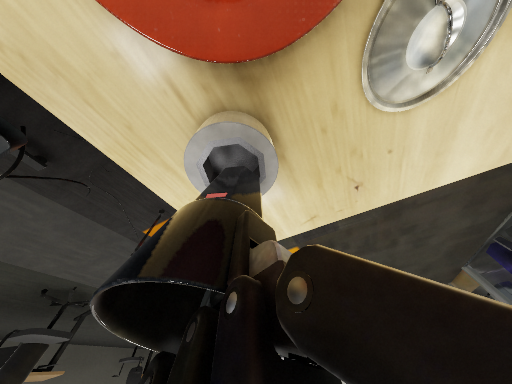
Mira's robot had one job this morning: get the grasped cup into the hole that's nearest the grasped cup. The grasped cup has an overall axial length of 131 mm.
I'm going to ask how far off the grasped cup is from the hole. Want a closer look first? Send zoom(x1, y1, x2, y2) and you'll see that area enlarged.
zoom(120, 0, 430, 310)
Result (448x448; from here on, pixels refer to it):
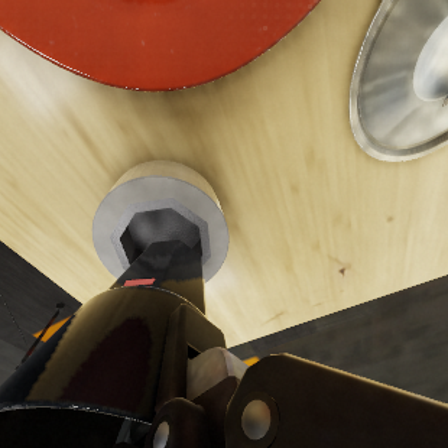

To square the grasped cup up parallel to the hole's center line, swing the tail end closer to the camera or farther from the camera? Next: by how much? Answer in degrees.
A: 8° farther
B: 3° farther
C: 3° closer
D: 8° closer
A

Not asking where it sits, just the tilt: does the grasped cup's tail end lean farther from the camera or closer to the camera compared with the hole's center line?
Closer

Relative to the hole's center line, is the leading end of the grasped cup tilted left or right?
Right

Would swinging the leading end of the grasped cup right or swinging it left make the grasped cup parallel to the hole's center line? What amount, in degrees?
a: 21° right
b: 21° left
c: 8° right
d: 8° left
d

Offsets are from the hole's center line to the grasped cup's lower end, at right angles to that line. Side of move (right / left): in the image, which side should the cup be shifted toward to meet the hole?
Left

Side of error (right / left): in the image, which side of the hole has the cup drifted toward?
Right

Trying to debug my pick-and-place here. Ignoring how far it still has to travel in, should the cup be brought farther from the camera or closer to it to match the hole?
Closer

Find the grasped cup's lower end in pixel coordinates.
(172, 270)

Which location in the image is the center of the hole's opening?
(162, 247)

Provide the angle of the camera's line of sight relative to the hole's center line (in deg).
32

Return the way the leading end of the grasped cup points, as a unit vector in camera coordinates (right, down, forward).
[0.06, -0.49, 0.87]

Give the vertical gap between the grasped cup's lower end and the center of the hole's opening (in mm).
5.3

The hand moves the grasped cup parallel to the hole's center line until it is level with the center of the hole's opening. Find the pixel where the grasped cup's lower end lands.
(172, 266)
